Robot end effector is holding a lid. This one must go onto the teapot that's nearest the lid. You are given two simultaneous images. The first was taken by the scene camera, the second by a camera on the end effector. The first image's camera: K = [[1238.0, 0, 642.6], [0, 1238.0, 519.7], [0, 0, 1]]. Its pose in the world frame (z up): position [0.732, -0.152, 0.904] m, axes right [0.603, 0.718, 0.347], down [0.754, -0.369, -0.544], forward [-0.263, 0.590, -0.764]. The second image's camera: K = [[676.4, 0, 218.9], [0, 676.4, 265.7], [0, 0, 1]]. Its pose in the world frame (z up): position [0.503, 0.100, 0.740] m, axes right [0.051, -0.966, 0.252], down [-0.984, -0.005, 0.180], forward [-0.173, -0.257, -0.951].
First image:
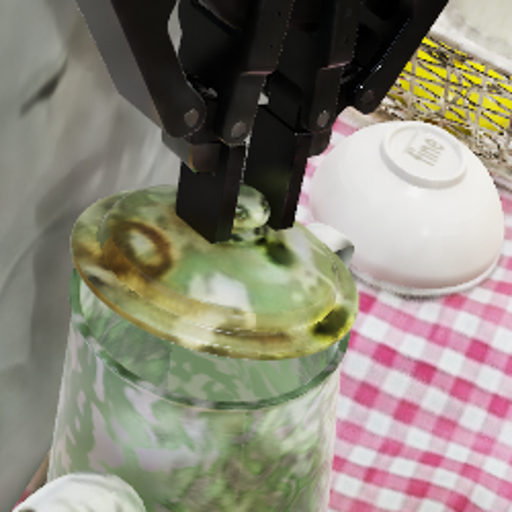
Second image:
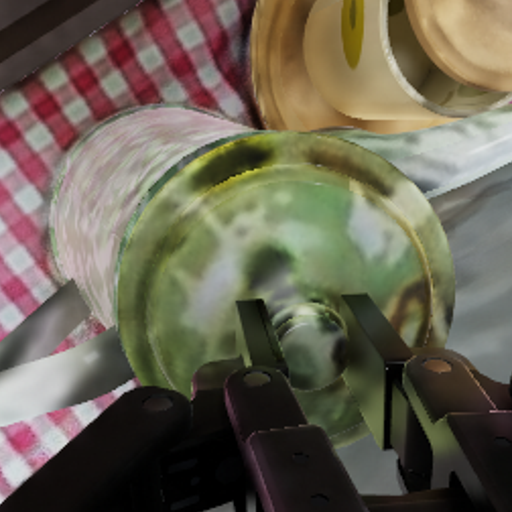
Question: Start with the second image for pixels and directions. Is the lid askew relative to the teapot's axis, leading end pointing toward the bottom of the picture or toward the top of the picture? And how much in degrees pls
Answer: up, 7°
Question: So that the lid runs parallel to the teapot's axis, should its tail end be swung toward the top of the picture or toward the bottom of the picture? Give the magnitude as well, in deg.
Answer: up, 7°
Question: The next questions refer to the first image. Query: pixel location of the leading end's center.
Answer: (220, 274)
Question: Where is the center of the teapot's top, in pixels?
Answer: (215, 303)
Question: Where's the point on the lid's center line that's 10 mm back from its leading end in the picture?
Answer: (225, 250)
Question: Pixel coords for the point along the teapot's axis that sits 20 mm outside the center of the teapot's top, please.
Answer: (220, 264)
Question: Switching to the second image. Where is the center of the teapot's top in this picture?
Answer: (269, 293)
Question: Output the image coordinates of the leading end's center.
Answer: (286, 304)
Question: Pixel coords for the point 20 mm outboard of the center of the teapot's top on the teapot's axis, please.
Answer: (292, 308)
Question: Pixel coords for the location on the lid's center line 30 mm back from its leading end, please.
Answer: (306, 348)
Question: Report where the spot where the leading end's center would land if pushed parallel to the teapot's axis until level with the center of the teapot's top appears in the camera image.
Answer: (269, 292)
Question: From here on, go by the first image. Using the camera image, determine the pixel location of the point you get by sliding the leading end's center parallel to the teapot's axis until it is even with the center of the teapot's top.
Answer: (216, 303)
